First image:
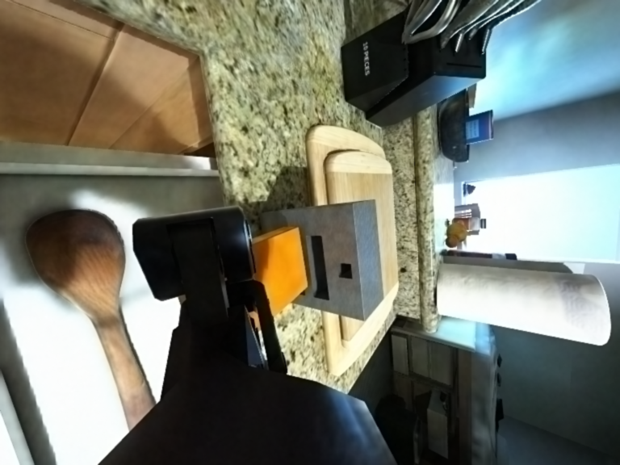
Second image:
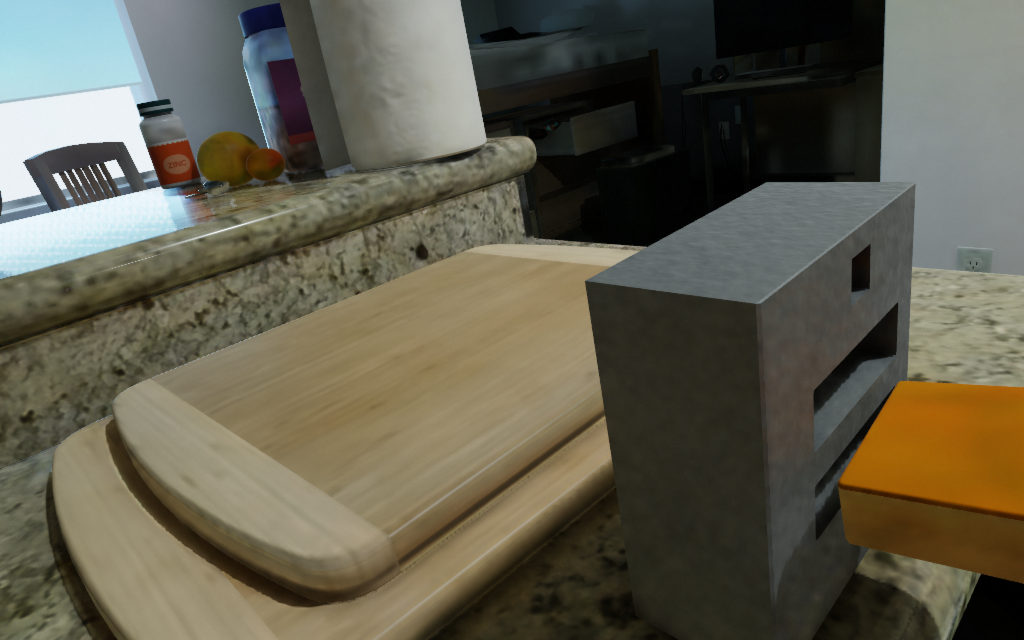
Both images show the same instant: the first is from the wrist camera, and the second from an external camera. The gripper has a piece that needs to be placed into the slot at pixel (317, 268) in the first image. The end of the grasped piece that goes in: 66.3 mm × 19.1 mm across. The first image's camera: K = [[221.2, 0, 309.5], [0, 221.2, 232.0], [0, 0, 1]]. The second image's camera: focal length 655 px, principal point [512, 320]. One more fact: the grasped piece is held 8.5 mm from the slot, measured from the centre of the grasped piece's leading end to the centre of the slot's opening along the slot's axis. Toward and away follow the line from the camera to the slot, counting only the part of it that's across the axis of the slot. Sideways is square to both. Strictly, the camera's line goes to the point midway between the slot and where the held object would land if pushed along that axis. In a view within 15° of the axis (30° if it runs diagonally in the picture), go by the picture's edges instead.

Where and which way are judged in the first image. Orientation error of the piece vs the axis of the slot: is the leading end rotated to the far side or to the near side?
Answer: far side
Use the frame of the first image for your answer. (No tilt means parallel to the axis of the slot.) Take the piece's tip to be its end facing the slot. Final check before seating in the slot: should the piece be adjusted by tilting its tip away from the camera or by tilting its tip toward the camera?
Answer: It should be adjusted by tilting its tip 5.2° toward the camera.
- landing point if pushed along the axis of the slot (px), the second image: [843, 445]
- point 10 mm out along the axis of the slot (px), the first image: [311, 271]
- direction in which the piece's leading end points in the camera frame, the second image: [-0.71, 0.00, 0.70]
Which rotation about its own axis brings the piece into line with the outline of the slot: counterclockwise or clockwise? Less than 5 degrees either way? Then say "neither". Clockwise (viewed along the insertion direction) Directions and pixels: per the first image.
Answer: neither
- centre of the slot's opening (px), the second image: [859, 371]
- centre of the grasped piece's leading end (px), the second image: [872, 453]
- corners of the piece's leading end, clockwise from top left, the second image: [897, 379], [903, 431], [841, 543], [832, 481]
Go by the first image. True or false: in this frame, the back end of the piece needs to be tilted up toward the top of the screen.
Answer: True
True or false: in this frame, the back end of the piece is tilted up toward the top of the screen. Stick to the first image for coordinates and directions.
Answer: False
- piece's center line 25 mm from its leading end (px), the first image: [282, 266]
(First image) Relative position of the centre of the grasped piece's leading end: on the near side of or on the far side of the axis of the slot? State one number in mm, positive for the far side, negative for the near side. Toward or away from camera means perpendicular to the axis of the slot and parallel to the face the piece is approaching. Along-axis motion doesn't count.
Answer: 13
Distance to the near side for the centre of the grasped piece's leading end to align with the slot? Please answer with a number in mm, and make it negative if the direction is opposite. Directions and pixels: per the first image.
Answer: 13
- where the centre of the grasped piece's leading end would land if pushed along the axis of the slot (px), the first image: [301, 254]
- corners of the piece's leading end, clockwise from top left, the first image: [283, 226], [299, 226], [308, 286], [293, 284]
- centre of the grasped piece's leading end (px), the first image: [296, 256]
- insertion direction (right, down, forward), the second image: [-0.69, -0.15, 0.71]
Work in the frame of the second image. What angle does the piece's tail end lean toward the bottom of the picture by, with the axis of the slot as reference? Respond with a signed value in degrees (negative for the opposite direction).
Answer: -8.6
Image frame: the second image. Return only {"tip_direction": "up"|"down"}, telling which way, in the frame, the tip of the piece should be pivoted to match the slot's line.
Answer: {"tip_direction": "up"}
